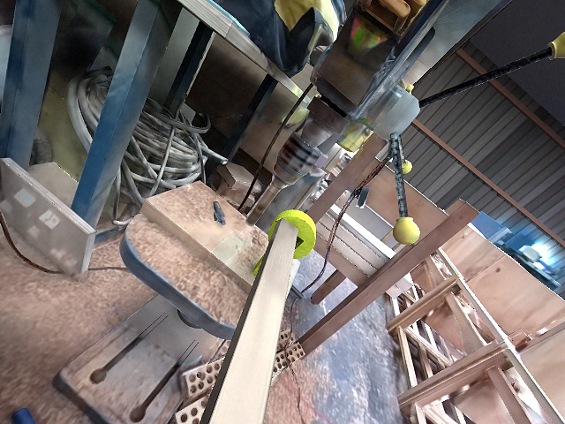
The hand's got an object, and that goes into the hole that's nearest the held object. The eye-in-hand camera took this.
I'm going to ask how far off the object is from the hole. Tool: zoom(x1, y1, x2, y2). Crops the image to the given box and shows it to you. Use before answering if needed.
zoom(220, 180, 320, 280)
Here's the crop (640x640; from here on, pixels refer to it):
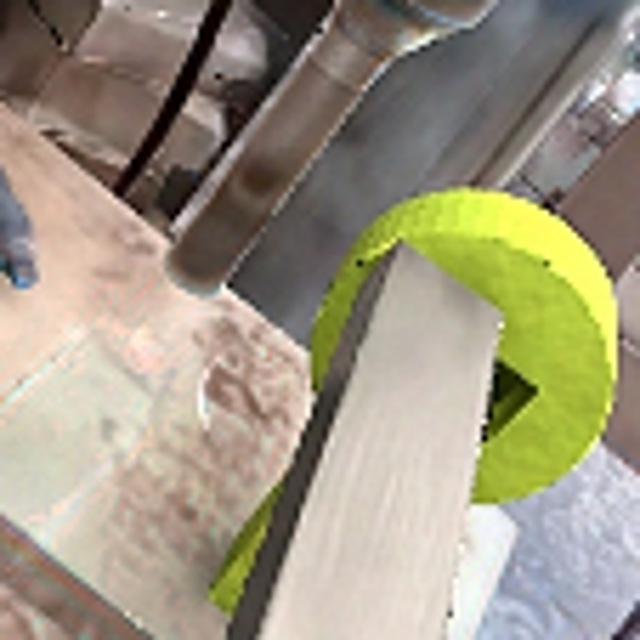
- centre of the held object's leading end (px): (431, 300)
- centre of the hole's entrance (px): (459, 374)
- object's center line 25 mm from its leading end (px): (416, 354)
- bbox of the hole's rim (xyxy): [378, 303, 539, 443]
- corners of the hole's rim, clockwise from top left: (430, 303), (539, 390), (486, 443), (378, 358)
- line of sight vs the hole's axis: 28°
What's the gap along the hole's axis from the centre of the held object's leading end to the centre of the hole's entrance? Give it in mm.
Hard to tell at this size: about 0 to 8 mm. A closer look would settle it.
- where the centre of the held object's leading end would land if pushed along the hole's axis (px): (431, 299)
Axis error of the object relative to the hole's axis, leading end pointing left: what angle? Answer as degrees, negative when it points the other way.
1
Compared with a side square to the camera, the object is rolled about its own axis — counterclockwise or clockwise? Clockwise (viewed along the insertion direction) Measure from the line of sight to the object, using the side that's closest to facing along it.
clockwise
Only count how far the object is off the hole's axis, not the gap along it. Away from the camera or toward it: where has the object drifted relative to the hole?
Toward it
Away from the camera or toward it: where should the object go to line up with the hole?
Away from it
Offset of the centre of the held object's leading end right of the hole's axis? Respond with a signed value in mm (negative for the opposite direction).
-10.1
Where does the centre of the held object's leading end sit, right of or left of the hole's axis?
left
